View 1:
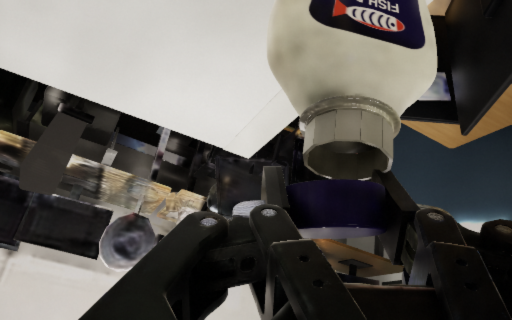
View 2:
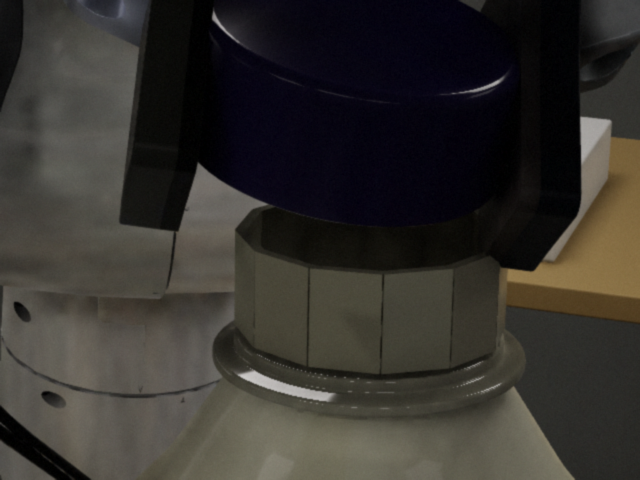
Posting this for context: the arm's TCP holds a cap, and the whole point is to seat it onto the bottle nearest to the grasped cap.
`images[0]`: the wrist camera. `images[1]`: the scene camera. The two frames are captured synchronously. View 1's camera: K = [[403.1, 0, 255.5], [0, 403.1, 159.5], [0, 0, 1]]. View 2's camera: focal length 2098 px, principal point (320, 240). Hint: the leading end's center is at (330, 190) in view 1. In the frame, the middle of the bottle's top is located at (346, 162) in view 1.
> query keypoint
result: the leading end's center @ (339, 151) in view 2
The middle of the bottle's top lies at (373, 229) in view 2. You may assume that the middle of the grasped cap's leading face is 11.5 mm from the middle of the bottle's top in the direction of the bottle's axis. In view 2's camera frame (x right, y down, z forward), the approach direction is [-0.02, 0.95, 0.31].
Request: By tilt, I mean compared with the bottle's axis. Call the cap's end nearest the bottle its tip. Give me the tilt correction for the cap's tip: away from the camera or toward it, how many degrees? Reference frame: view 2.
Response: Toward the camera, 10°
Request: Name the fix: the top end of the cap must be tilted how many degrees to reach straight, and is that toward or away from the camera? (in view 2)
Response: 10 degrees away from the camera
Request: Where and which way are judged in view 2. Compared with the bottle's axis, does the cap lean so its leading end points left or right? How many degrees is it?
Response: 9 deg left
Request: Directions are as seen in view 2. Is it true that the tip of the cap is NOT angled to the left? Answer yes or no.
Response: no
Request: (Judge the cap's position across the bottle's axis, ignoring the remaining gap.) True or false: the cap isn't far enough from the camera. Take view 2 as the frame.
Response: True
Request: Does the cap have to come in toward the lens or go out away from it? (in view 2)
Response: out
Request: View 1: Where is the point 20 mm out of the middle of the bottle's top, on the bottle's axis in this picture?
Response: (344, 209)
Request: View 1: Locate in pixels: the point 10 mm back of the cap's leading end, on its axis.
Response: (331, 215)
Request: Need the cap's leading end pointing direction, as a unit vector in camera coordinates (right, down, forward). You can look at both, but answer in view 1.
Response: [0.02, -0.96, 0.29]
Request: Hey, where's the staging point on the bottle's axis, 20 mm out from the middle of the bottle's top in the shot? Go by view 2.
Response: (377, 78)
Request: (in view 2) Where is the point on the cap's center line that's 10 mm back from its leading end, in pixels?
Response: (353, 79)
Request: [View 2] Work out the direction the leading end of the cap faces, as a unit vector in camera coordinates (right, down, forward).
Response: [-0.17, 0.87, 0.47]
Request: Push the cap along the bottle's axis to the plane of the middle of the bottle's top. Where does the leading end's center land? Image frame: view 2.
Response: (337, 238)
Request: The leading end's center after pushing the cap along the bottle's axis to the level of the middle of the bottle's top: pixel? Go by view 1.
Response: (332, 164)
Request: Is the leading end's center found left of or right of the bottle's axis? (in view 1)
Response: left
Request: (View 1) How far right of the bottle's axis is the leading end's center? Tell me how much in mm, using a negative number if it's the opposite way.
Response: -6
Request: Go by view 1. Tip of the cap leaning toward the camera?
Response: Yes
